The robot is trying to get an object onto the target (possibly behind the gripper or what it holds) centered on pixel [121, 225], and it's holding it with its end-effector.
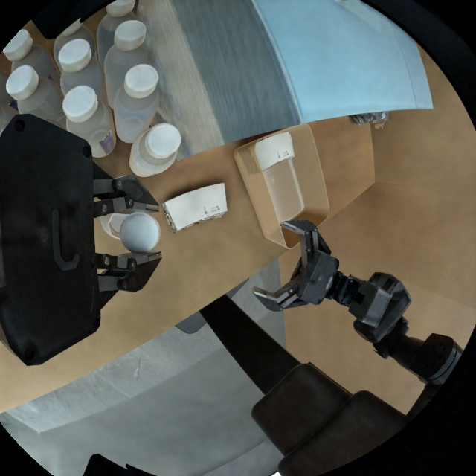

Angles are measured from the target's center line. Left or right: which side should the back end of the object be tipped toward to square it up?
Right
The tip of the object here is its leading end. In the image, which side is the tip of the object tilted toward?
Right
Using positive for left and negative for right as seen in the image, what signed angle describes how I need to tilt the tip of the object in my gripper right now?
10.3°
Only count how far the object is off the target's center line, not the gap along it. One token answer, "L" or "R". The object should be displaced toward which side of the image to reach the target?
L
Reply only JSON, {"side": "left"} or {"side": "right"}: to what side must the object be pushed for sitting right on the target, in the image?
{"side": "left"}
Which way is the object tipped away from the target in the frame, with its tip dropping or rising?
dropping
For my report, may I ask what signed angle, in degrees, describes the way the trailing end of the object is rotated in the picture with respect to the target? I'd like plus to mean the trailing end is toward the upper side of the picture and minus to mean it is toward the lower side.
+13.6°
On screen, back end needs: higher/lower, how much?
Lower, 13.6°
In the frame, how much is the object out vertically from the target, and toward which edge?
4.8 mm, toward the bottom edge
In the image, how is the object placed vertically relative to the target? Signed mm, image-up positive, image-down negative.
-4.8 mm
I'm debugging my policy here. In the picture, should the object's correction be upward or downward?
Upward
